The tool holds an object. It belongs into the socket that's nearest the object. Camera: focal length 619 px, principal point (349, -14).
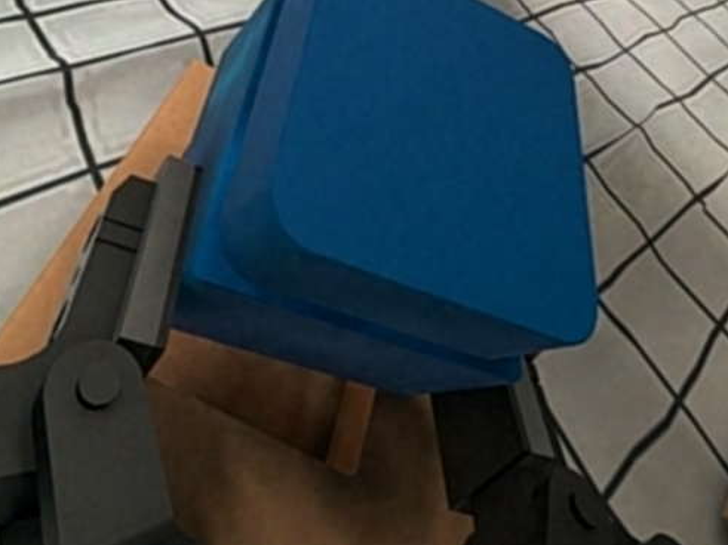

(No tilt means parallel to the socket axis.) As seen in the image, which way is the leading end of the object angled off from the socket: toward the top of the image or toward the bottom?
top
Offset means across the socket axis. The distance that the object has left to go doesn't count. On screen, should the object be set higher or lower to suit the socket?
lower
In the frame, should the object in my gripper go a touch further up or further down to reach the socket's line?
down
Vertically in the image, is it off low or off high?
High
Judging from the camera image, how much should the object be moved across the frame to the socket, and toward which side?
3 mm toward the left
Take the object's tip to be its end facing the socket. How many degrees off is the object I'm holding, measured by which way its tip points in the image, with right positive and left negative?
-8°
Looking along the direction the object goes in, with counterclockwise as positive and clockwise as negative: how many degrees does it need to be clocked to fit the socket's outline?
-12°
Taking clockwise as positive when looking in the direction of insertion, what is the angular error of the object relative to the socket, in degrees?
-12°
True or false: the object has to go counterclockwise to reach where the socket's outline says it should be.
False.
